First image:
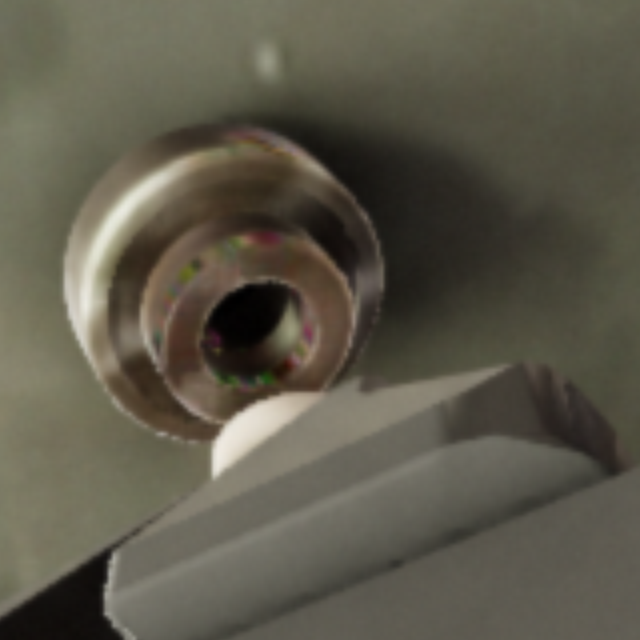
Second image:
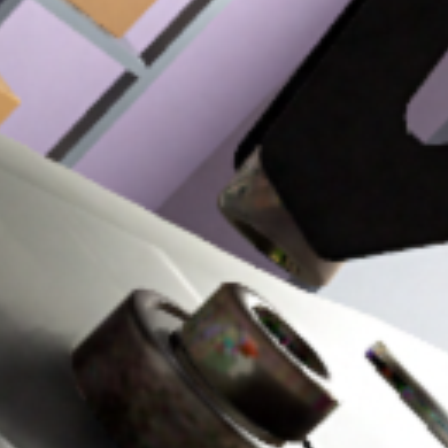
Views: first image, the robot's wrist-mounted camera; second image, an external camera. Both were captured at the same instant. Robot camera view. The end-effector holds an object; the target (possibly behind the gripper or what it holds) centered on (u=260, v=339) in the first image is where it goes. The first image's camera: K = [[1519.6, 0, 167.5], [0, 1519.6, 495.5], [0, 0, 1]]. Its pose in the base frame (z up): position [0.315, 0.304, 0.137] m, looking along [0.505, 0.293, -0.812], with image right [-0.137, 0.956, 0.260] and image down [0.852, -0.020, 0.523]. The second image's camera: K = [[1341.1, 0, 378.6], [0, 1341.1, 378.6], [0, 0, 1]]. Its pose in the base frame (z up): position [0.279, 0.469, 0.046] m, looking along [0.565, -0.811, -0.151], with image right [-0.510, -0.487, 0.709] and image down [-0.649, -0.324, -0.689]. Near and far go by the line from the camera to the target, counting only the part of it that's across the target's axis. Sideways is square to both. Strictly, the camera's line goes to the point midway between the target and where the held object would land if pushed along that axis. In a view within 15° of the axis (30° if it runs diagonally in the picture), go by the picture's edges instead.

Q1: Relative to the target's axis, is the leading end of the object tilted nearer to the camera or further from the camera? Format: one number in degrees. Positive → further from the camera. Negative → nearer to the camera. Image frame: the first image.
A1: -7

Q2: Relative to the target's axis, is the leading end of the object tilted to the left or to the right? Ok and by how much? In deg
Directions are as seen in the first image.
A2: Right, 16 deg

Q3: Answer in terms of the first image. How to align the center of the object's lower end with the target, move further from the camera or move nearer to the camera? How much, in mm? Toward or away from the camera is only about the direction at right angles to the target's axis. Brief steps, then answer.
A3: The first image: leading end at (297, 448), target at (260, 339)
The second image: leading end at (268, 246), target at (288, 337)
Let g be the gap along the axis, d the offset away from the first image's camera, and s the offset to the right in the first image
s ≈ -2.8 mm
In the first image it looks 10.2 mm out along the axis: 0.54 g + 0.84 d + 0.02 s = 10.2
In the second image it looks 5.6 mm out along the axis: 0.98 g - 0.18 s = 5.6
Solving: g = 5.2 mm, d = 8.9 mm
So: Nearer, 8.9 mm

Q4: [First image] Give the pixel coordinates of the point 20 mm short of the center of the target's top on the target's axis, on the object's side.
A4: (336, 448)

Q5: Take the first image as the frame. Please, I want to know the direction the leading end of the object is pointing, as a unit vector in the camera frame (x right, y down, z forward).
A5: [-0.07, -0.73, 0.68]

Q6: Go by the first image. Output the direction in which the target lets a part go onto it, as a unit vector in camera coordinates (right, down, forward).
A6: [-0.26, -0.52, 0.81]

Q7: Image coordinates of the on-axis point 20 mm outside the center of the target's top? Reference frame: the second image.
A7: (415, 211)

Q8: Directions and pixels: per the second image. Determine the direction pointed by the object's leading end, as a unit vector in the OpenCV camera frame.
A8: [-0.61, 0.78, -0.12]

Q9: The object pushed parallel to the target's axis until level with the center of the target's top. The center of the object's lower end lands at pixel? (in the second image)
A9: (236, 279)

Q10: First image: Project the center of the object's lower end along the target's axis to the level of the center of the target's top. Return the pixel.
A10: (279, 421)

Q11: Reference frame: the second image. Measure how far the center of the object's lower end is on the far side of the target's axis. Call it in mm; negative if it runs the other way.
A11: 2.9
